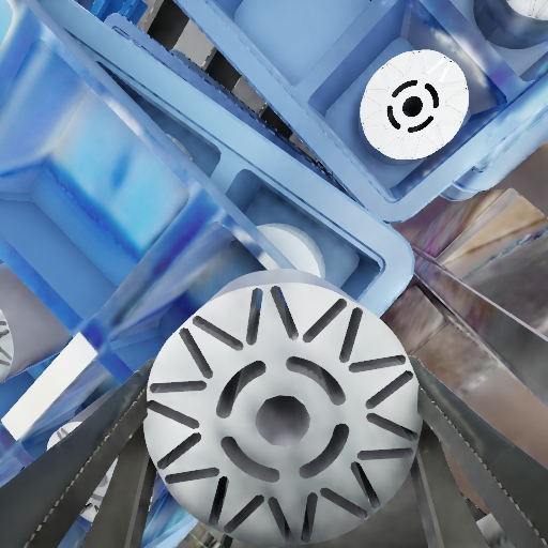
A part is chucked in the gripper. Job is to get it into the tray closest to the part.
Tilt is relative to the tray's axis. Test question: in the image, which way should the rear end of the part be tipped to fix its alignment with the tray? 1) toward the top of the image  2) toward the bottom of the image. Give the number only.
2
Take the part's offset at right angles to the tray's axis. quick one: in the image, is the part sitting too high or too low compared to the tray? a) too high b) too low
a
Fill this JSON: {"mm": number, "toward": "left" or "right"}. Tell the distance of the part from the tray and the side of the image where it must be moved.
{"mm": 34.2, "toward": "left"}
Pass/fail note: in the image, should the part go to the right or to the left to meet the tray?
To the left
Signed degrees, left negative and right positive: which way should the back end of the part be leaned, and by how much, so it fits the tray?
-12.6°
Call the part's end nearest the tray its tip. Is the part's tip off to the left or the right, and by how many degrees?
The left, 12.6°
